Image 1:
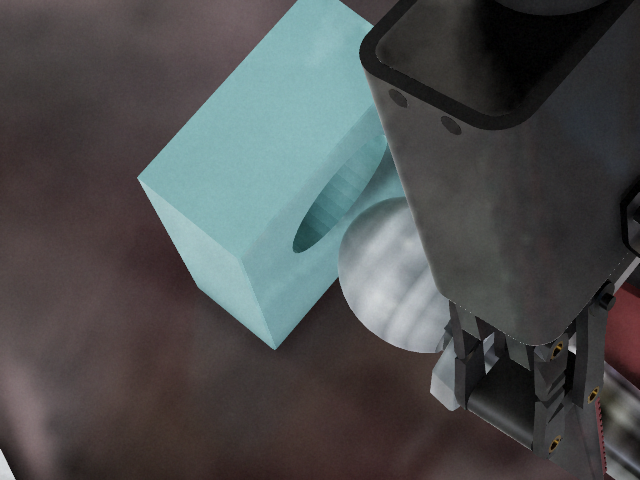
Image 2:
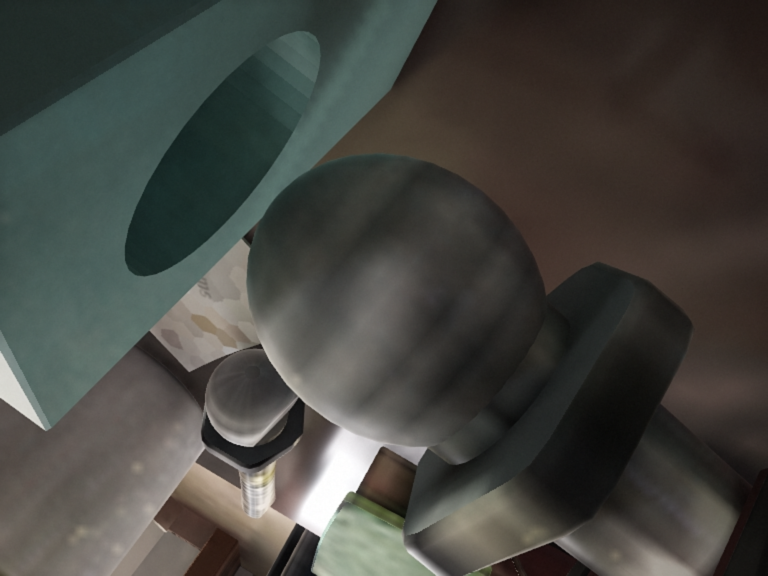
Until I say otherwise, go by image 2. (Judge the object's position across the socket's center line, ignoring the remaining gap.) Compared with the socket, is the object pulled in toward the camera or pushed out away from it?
Pushed out

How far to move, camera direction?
5 mm toward the camera.

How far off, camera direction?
5 mm too far from the camera.

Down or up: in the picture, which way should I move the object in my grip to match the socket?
up

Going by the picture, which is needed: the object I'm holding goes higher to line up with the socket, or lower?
higher

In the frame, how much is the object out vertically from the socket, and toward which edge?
1 mm, toward the bottom edge

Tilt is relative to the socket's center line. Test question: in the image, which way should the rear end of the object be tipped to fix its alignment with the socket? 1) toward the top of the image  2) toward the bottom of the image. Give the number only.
1

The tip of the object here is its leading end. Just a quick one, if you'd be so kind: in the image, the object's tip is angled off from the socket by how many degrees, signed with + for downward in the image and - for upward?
-2°
